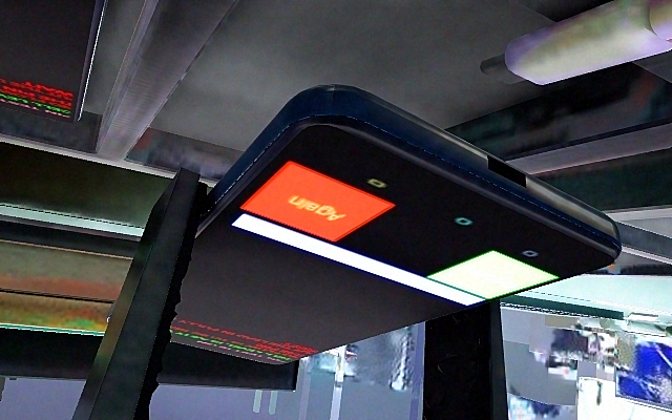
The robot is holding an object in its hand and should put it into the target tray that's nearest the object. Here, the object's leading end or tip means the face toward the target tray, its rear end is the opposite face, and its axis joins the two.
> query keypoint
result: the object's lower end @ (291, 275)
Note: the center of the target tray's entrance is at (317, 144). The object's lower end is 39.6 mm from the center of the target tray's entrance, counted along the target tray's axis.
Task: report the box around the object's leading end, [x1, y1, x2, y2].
[111, 59, 629, 346]
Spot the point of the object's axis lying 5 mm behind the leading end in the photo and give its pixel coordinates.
(288, 291)
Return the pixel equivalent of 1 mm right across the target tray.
3.3
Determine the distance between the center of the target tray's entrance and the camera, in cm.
15.9 cm
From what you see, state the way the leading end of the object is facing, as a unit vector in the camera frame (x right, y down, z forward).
[0.10, -0.87, 0.48]
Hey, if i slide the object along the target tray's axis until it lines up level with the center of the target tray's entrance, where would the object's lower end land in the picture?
(309, 143)
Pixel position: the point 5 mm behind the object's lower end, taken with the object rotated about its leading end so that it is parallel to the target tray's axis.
(288, 292)
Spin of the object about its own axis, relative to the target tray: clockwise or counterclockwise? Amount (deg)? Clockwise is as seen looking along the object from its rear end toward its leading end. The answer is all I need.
clockwise, 0.5°
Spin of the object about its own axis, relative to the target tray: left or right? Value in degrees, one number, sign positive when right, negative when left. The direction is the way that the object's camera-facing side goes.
0.5
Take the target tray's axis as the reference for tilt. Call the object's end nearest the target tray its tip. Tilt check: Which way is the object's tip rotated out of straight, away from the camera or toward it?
The tip is rotated 18.5° away from the camera.
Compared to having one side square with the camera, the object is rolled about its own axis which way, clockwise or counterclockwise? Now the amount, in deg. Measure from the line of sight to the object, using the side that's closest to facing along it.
clockwise, 24.2°
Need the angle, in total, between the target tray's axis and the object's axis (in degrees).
18.5°
